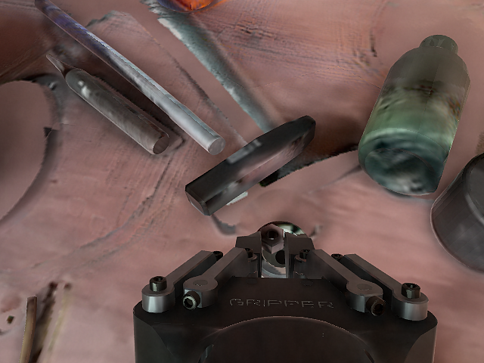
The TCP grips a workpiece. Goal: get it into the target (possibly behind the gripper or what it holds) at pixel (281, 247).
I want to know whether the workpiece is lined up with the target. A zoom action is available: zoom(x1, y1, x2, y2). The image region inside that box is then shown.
zoom(210, 190, 330, 310)
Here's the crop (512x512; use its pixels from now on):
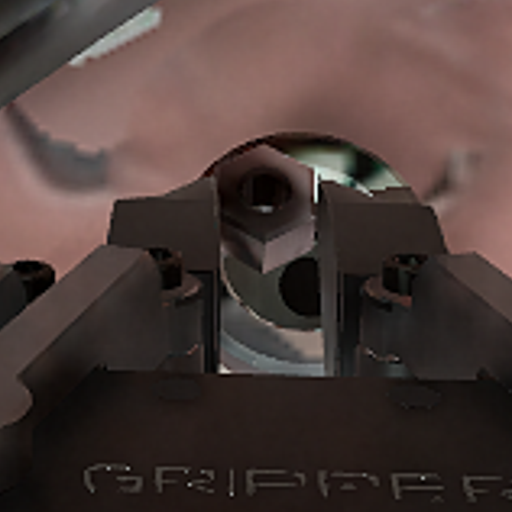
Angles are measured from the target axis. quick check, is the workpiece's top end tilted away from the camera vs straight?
yes
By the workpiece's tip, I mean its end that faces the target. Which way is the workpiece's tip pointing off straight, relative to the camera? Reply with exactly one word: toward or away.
toward
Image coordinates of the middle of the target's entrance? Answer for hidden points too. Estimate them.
(304, 246)
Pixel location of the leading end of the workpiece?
(262, 226)
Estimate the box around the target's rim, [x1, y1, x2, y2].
[217, 166, 393, 330]
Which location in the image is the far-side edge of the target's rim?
(313, 166)
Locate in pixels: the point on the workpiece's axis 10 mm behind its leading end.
(264, 189)
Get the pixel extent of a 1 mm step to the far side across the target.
6.5
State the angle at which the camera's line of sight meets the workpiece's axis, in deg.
30°
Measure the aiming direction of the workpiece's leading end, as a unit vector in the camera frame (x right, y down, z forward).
[0.03, 0.63, 0.78]
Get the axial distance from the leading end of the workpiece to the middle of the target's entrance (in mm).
6.4 mm
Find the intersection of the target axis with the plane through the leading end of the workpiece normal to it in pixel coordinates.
(307, 229)
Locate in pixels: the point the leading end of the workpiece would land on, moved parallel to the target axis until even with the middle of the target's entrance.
(260, 242)
